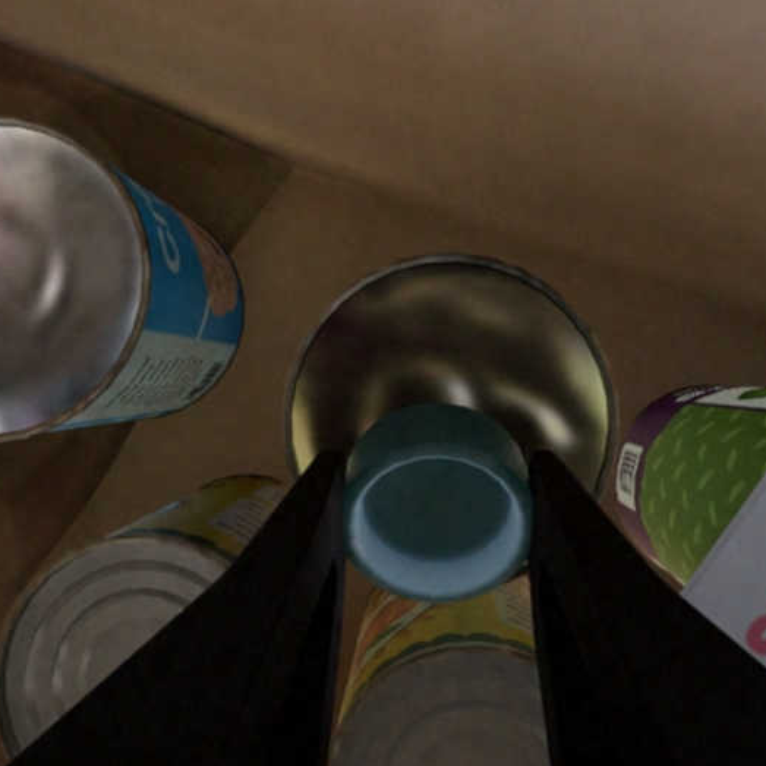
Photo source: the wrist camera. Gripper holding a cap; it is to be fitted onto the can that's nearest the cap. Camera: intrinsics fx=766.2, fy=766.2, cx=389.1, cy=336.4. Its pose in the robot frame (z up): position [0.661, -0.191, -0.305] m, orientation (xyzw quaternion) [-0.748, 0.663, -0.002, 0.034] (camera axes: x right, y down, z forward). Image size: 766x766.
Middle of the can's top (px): [448, 419]
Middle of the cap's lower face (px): [435, 482]
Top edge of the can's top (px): [447, 262]
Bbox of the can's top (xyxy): [291, 262, 608, 580]
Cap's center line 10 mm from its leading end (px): [436, 522]
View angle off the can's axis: 4 degrees

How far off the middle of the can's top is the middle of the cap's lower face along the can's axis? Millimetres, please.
Can't tell exactly from nearly end-on: roughly 9 to 23 mm. A side view would help.
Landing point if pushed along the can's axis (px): [434, 473]

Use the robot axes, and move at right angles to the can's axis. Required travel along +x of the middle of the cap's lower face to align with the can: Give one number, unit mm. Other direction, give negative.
9.2

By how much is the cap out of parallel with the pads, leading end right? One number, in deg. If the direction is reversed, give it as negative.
0

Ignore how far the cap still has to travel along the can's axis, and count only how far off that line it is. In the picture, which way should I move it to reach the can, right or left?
right

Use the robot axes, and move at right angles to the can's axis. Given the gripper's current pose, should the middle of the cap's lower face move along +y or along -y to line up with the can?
-y

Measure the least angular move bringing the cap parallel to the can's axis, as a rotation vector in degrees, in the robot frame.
[-3, 26, 0]

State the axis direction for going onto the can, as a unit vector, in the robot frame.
[0.00, 0.00, -1.00]

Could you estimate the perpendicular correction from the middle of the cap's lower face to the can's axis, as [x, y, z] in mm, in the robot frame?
[9.2, -1.3, 0.0]

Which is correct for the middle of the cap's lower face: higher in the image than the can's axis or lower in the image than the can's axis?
Lower

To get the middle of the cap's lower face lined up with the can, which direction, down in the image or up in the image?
Up

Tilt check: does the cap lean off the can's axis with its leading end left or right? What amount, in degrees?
0 degrees

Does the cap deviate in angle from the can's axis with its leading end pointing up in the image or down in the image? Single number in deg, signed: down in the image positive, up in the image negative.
-27
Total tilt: 27 degrees
